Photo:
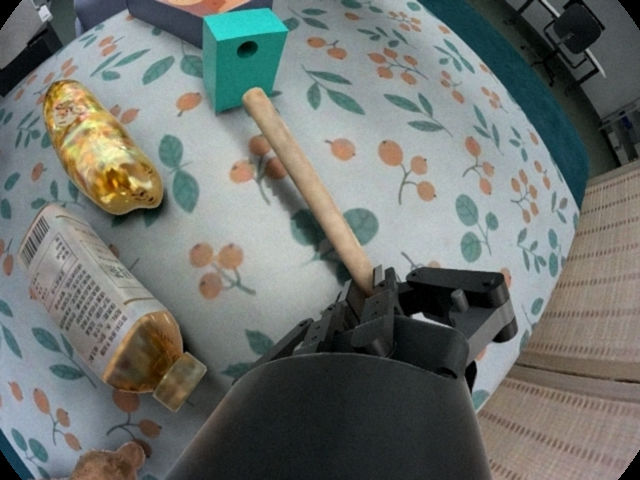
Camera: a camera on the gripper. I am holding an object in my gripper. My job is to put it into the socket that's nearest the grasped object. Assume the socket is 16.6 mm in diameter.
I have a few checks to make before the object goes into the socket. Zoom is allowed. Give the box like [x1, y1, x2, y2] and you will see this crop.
[140, 0, 300, 160]
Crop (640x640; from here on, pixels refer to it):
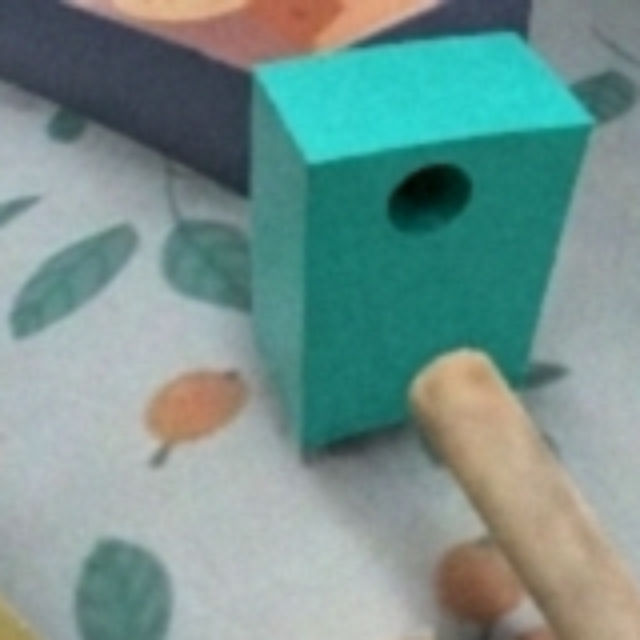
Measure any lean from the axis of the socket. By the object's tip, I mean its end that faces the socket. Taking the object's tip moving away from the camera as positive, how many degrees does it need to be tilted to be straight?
14°
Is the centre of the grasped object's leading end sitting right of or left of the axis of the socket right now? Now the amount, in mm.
left, 14 mm
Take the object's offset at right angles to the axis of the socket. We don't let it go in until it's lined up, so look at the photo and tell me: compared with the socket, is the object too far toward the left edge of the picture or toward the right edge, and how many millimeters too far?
Toward the left edge, 14 mm
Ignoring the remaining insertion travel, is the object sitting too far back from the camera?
Yes.
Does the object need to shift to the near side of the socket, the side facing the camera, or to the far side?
near
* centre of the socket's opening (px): (429, 199)
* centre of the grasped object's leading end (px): (439, 367)
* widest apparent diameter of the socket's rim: 91 px
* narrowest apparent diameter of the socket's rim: 61 px
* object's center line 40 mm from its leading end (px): (558, 550)
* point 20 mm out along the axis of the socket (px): (470, 260)
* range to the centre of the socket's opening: 21.0 cm
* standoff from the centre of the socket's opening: 35 mm
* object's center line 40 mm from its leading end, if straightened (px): (537, 538)
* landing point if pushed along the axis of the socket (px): (371, 251)
